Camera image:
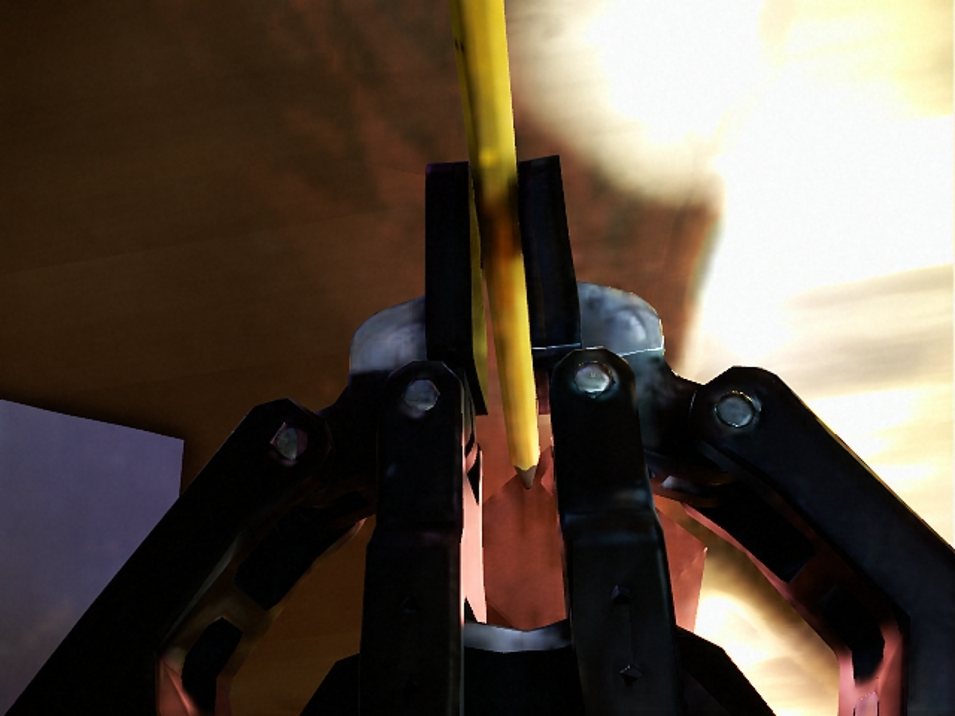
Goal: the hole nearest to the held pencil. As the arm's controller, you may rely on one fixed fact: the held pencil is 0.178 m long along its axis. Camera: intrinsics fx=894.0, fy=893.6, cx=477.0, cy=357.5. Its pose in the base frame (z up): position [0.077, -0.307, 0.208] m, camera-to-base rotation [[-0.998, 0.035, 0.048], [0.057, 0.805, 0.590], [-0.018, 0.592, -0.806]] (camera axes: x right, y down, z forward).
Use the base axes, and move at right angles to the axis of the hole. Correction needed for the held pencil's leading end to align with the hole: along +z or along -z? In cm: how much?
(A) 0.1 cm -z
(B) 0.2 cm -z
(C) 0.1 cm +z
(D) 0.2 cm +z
B
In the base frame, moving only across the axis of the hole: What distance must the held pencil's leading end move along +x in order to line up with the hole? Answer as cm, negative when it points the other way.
-1.0
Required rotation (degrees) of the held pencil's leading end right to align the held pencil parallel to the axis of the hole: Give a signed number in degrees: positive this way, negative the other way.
1
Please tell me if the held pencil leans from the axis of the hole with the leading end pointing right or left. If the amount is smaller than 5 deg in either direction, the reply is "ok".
ok
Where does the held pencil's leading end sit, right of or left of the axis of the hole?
left
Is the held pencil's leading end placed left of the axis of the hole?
yes
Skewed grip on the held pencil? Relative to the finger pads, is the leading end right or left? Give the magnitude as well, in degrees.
0 deg
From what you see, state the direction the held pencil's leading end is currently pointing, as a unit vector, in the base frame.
[-0.04, 0.95, -0.30]
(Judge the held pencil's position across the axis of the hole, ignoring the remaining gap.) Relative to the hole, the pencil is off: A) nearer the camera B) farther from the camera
A
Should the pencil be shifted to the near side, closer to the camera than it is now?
No
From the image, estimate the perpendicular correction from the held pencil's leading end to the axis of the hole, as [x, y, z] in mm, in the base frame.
[-9.5, -1.0, -2.1]
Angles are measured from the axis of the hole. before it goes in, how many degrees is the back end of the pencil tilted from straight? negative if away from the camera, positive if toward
+5°
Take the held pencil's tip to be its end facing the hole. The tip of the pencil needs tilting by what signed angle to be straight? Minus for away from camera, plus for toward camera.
+5°
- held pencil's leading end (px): (527, 487)
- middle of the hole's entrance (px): (563, 480)
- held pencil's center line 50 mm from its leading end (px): (516, 378)
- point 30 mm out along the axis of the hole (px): (558, 411)
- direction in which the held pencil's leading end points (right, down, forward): [0.10, 0.59, 0.80]
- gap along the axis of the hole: 0.1 cm
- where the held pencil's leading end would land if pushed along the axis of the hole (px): (528, 489)
